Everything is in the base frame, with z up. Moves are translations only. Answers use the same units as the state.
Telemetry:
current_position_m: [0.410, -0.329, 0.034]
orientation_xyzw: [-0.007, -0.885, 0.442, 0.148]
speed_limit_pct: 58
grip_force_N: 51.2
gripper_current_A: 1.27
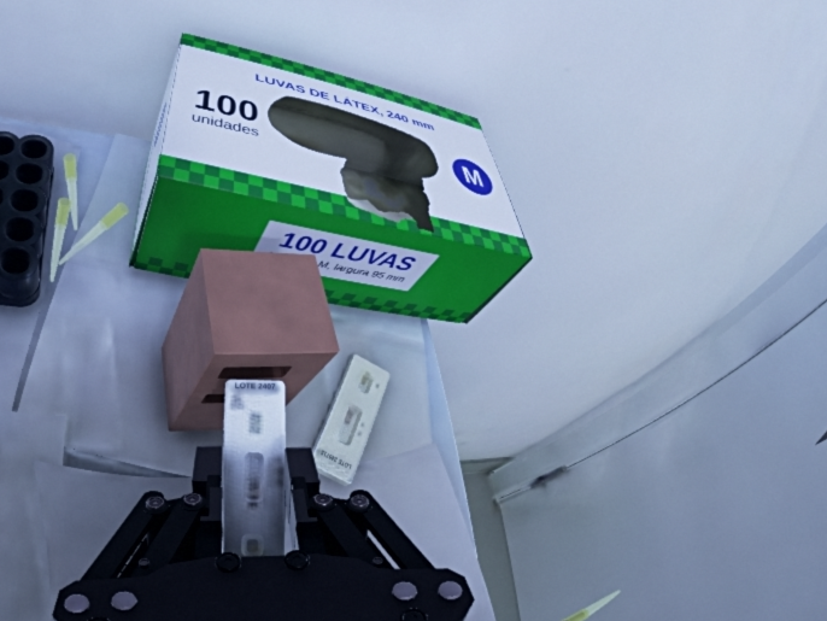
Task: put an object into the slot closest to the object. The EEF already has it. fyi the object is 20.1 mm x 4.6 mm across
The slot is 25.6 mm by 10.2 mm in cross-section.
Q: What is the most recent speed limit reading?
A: 58%
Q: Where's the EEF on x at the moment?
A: 0.410
